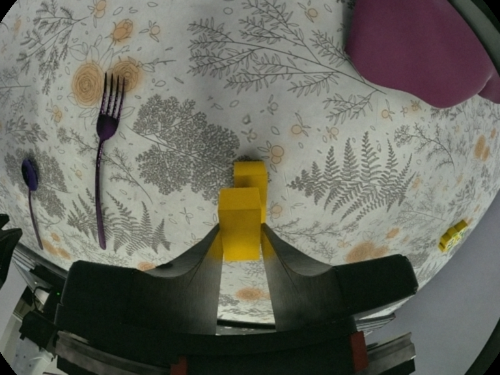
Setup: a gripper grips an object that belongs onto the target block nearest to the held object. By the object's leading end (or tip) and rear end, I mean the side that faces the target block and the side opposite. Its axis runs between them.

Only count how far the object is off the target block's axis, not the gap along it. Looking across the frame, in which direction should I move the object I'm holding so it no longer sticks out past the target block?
To the right.

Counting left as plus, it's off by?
8.9 mm

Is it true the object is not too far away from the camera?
No

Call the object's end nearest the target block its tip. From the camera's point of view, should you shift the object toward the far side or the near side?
The near side

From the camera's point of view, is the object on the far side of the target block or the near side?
The far side
